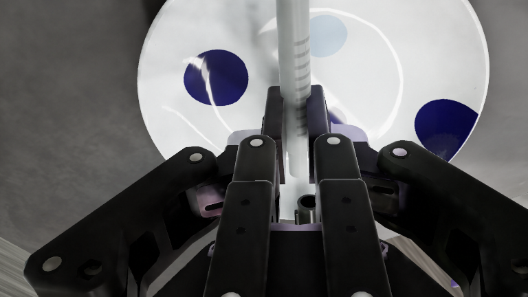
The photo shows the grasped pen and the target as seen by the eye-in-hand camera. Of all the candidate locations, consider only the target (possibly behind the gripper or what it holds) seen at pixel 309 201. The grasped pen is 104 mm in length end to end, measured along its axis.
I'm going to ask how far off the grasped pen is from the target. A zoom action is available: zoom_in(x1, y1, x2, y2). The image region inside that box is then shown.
zoom_in(240, 80, 370, 210)
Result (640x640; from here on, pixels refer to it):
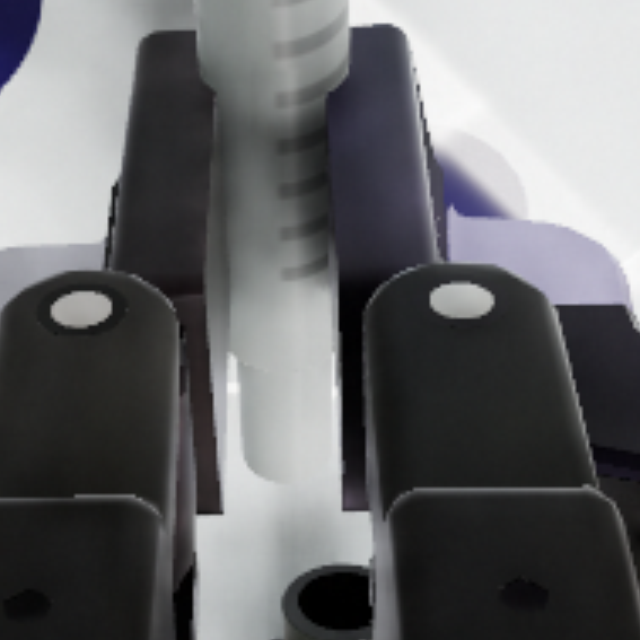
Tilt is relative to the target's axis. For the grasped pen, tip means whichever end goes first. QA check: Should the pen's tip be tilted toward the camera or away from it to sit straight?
The tip should be tilted 16.3° toward the camera.
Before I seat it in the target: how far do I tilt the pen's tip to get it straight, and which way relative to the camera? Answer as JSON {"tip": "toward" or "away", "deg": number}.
{"tip": "toward", "deg": 16.3}
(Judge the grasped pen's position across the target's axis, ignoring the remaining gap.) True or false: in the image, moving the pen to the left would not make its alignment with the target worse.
False
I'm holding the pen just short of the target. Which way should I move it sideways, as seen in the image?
Right.
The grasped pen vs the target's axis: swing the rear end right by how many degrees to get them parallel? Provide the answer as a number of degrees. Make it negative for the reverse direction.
-0.4
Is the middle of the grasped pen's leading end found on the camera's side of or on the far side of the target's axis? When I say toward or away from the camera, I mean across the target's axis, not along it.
far side
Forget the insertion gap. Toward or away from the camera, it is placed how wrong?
Too far away from the camera
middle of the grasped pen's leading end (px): [286, 447]
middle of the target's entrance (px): [343, 600]
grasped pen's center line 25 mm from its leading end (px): [280, 270]
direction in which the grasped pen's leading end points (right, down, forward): [0.08, 0.65, 0.75]
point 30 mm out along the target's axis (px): [338, 347]
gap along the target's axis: 17.4 mm
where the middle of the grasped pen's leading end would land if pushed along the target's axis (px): [292, 588]
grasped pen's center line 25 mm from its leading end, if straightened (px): [277, 220]
